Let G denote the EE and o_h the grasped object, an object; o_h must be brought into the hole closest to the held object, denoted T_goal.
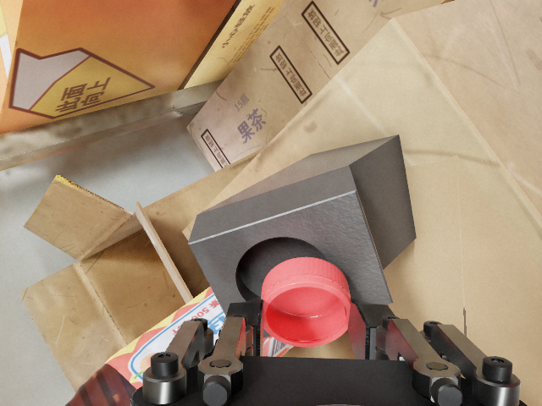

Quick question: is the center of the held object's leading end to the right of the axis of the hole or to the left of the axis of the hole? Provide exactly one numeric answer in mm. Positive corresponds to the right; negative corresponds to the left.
9.6

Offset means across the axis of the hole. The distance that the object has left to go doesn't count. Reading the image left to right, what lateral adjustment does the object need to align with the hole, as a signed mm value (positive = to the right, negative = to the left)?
-9.6 mm

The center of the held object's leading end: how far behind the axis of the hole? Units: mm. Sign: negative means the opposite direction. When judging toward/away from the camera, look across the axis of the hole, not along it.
2.8

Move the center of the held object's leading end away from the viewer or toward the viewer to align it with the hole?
toward

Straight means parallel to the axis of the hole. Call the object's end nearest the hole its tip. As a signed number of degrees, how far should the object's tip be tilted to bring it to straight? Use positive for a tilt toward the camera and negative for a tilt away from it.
-7°

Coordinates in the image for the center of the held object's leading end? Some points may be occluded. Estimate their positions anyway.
(304, 287)

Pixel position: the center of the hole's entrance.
(283, 278)

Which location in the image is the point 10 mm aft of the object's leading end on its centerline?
(305, 303)

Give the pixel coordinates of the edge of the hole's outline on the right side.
(331, 276)

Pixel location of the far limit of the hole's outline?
(285, 316)

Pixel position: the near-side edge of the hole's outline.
(281, 236)

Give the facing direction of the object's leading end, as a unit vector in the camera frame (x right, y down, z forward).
[0.02, -0.56, 0.83]

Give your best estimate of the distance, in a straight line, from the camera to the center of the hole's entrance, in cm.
23.3 cm

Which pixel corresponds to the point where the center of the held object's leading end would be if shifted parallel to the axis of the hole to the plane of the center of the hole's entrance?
(304, 282)

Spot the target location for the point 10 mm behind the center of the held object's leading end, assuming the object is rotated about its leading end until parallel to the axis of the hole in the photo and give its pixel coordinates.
(305, 301)
